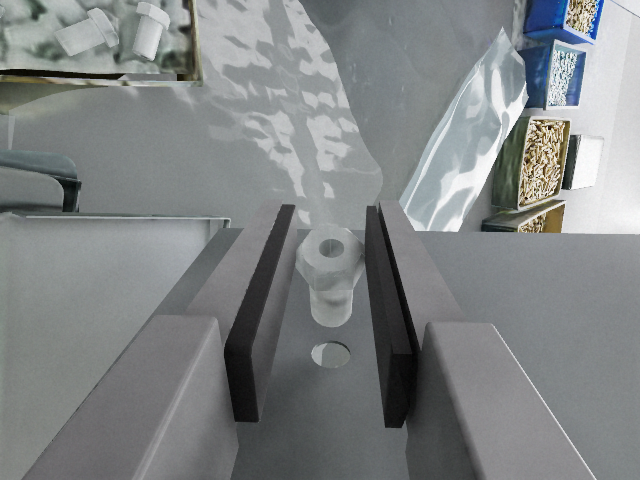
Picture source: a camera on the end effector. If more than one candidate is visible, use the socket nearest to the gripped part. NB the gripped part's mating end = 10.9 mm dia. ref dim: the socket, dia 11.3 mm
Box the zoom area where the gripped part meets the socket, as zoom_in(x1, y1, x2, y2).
zoom_in(210, 180, 440, 410)
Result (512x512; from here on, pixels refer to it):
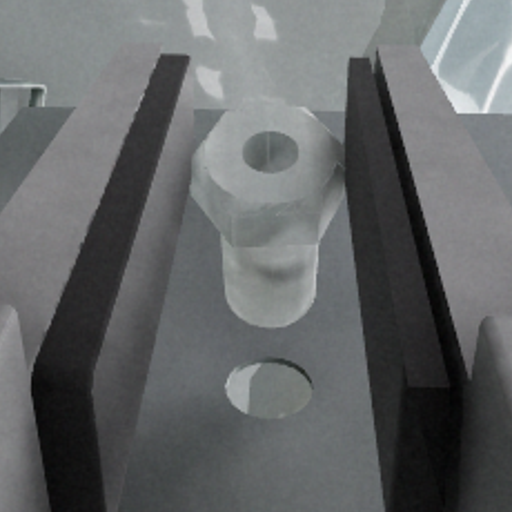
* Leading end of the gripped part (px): (270, 291)
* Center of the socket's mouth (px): (269, 387)
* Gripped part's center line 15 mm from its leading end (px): (270, 214)
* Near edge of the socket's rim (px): (269, 419)
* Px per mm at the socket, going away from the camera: 5.4
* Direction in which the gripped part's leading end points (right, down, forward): [0.02, 0.70, 0.71]
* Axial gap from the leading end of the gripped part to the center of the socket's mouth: 15.3 mm
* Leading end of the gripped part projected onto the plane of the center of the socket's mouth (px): (269, 388)
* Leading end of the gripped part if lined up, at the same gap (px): (269, 290)
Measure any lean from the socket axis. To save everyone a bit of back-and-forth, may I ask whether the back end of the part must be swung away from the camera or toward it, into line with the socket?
Away
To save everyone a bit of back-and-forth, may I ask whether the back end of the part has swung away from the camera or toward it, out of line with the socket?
Toward
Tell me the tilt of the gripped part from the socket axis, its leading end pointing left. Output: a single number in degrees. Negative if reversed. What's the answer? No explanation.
-0.1
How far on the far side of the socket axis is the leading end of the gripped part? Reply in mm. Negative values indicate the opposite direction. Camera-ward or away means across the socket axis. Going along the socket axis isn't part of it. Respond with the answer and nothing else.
-0.2
